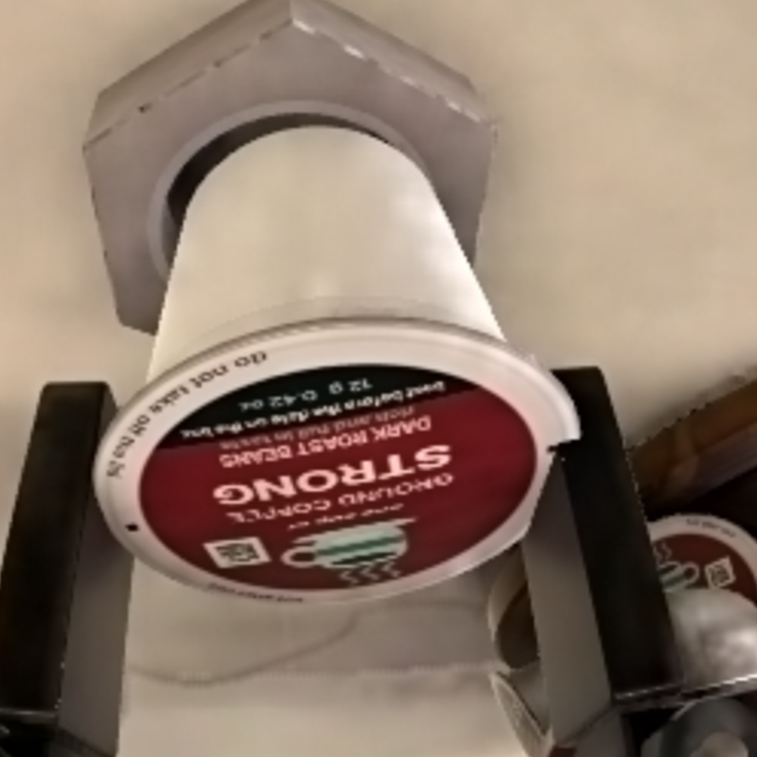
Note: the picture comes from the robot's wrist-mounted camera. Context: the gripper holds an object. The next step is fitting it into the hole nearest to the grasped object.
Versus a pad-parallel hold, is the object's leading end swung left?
Yes
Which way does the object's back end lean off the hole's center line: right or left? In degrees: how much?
Left, 1°
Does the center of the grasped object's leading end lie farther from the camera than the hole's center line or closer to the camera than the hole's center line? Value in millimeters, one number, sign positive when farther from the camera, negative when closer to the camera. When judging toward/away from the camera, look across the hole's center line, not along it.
-2.0
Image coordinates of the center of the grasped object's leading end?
[311, 232]
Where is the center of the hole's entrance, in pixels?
[293, 232]
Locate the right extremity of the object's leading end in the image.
[437, 218]
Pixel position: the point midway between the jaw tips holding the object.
[320, 406]
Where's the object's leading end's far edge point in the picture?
[322, 323]
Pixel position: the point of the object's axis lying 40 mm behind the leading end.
[338, 465]
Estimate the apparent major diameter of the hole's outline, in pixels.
266 px
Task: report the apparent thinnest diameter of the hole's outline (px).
214 px
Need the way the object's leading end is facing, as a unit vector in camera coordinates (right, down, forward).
[-0.11, -0.68, 0.72]
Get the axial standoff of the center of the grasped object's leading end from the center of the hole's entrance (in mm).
3.3 mm
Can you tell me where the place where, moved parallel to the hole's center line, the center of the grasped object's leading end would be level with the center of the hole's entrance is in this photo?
[309, 219]
